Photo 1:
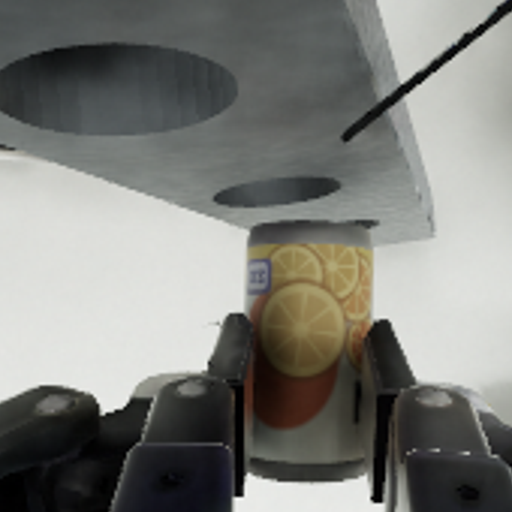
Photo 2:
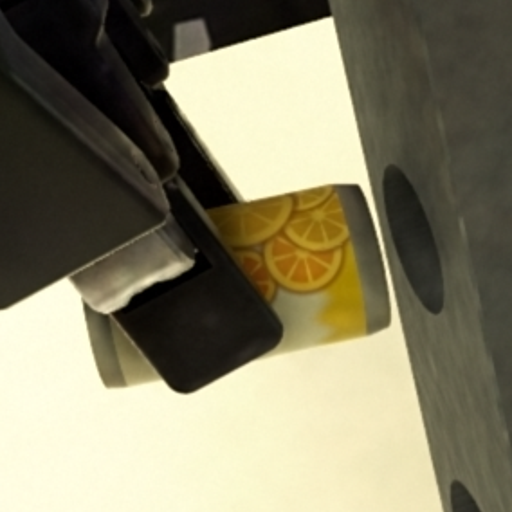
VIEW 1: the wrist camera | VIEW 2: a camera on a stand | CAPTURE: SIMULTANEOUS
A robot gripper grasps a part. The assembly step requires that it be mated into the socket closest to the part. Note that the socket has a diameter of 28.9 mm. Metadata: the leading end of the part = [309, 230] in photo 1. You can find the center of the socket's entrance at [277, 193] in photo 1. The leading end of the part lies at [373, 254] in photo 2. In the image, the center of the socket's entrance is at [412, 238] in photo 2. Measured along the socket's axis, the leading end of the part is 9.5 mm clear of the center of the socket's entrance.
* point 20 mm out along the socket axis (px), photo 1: [287, 282]
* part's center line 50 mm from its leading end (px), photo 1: [305, 464]
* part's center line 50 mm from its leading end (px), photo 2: [99, 311]
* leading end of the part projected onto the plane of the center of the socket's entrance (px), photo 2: [422, 239]
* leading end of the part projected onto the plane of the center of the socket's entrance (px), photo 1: [304, 186]
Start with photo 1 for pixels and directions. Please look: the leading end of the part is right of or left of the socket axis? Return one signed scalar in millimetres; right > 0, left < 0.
6
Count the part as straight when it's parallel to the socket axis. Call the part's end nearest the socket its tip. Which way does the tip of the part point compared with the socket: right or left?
Right
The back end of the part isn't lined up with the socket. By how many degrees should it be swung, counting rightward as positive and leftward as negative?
+8°
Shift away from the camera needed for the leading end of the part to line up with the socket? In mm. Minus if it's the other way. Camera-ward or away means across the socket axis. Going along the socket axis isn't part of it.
3
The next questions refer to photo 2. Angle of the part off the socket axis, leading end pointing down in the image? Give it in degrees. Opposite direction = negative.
5
